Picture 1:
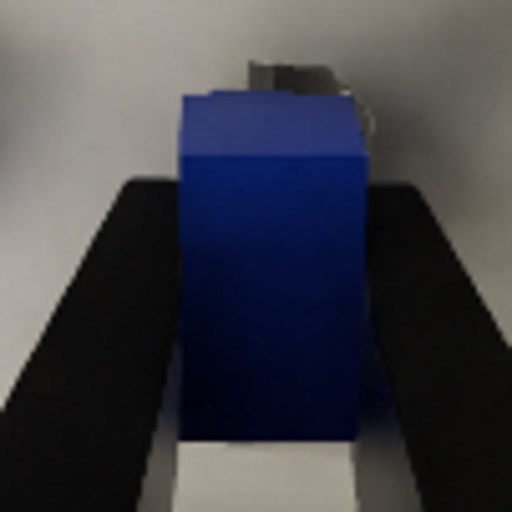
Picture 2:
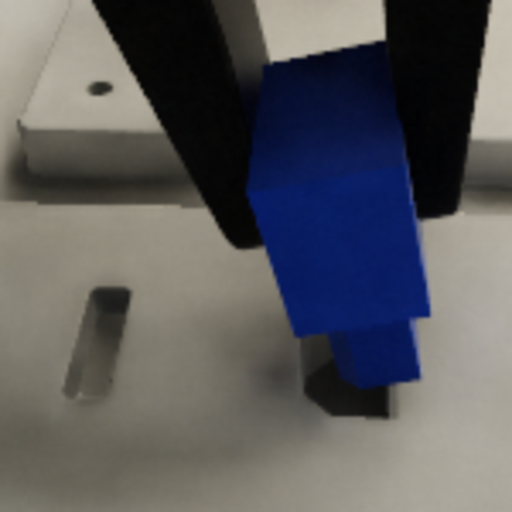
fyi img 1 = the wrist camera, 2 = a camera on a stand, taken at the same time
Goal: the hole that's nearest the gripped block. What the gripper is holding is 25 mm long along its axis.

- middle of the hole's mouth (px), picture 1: [305, 179]
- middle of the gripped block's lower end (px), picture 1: [261, 190]
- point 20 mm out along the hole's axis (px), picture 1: [255, 249]
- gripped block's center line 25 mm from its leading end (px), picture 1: [271, 301]
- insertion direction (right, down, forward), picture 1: [0.13, -0.28, 0.95]
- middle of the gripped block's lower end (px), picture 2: [378, 329]
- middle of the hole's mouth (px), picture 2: [348, 349]
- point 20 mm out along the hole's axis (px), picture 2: [354, 193]
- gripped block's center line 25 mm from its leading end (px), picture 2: [326, 112]
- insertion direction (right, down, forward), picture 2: [-0.02, 0.63, 0.77]
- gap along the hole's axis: 2.7 mm
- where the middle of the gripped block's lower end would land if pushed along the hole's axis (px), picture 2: [376, 347]
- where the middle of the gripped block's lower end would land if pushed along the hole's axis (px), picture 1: [268, 181]
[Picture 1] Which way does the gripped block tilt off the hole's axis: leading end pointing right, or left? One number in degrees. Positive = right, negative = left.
-13
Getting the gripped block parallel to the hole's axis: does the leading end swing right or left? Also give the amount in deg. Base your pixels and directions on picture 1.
right, 13°
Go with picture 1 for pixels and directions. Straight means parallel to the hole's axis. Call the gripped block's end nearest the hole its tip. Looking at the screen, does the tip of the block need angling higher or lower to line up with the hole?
Lower
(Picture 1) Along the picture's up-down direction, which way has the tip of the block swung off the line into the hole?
Upward
